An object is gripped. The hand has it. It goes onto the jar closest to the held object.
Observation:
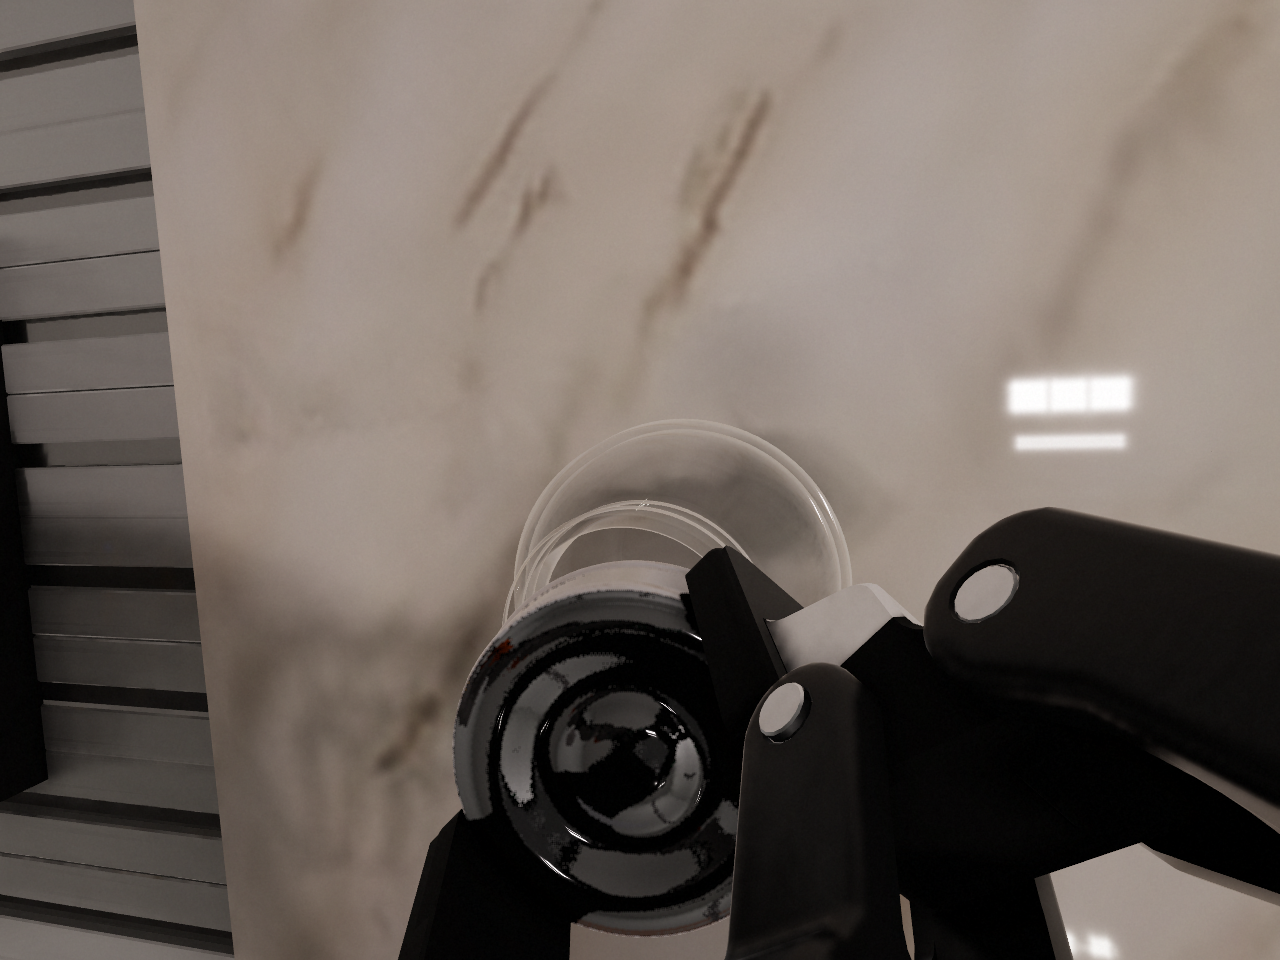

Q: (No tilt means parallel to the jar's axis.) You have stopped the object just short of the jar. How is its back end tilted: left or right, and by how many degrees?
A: Right, 6°
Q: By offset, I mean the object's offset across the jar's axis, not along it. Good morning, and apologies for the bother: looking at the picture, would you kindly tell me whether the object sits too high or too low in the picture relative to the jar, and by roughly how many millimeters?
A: Too low, by 7 mm
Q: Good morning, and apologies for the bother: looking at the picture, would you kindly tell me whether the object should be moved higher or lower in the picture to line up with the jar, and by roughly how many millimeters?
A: Higher, by 7 mm
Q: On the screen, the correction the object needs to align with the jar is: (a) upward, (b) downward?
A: (a) upward
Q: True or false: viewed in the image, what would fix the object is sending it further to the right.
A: False
